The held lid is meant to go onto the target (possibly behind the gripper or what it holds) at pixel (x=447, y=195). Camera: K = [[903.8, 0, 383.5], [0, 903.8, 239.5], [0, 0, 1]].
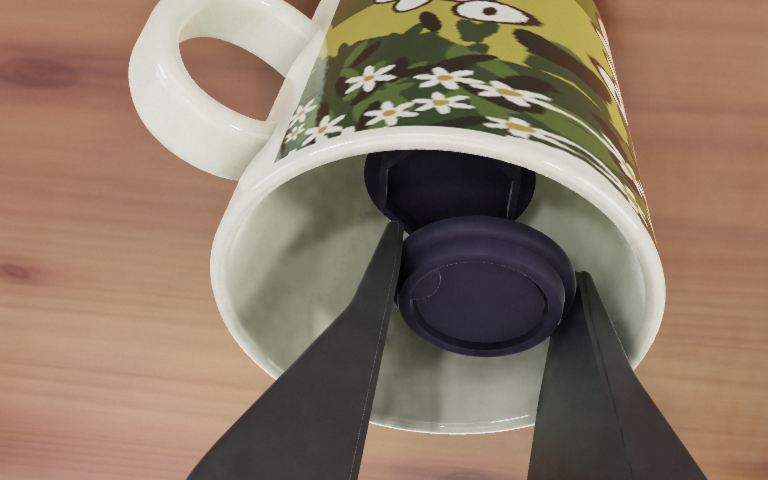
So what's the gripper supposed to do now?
Move the held lid 7.7 mm left and 4.8 mm closer to the camera. Then slide it straight on.
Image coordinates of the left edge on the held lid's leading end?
(388, 272)
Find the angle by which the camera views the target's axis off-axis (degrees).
43 degrees
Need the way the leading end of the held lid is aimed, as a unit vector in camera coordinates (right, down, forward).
[0.13, -0.73, 0.67]
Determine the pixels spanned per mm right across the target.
4.9
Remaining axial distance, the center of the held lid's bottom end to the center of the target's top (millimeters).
18.2 mm
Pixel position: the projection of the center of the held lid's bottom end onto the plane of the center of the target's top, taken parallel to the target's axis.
(484, 215)
